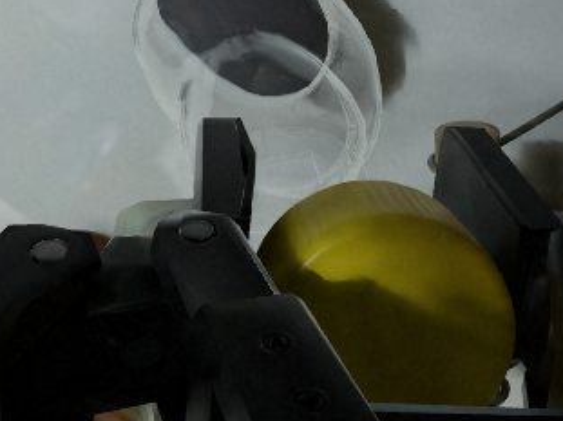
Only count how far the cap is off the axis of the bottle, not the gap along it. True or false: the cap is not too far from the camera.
True

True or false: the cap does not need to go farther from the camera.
False

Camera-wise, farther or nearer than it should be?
Nearer

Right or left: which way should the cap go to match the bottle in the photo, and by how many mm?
Left, 7.9 mm

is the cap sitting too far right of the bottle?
yes

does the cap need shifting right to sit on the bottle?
no

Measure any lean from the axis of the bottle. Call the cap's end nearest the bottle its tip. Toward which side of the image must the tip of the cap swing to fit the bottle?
Right

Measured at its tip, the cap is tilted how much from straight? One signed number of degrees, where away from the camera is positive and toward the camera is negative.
+13°

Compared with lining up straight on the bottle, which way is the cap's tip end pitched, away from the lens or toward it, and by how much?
Away from the lens, 13°
